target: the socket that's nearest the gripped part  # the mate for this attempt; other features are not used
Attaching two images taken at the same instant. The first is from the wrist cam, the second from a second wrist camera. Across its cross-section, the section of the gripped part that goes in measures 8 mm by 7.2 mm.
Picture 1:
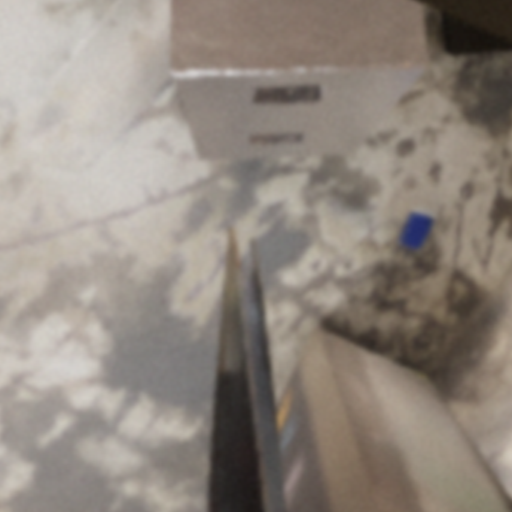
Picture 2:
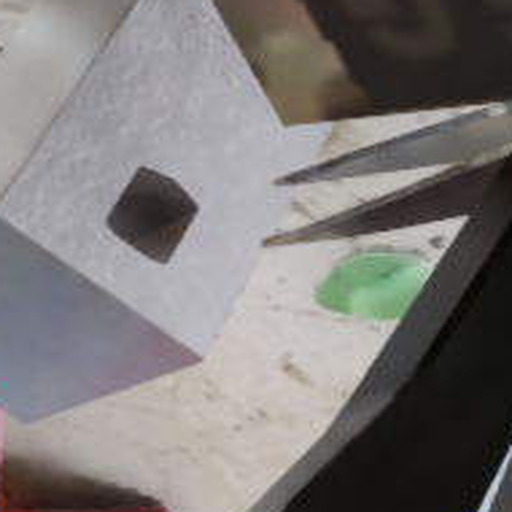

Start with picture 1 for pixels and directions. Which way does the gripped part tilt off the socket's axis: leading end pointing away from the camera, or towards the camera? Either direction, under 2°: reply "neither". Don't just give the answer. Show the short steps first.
If it were straight, the gripped part would be seen about 86° from end-on
It's seen about 78° from end-on
Its back end leans 86 - 78 = 8° towards the camera, so its leading end points away from the camera
Answer: Away

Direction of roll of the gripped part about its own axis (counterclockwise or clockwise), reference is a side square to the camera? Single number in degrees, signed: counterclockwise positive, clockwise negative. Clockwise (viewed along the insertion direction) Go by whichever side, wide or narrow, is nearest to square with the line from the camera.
21

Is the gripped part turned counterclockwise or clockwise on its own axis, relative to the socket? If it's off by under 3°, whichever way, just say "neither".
Counterclockwise
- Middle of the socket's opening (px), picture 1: (289, 95)
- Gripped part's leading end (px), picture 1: (242, 231)
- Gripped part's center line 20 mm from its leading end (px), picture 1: (245, 388)
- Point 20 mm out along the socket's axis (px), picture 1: (295, 247)
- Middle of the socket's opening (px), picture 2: (154, 213)
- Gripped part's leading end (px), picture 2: (269, 213)
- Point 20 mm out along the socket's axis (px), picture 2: (234, 173)
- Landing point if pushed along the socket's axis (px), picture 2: (196, 246)
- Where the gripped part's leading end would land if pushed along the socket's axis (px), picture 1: (238, 96)
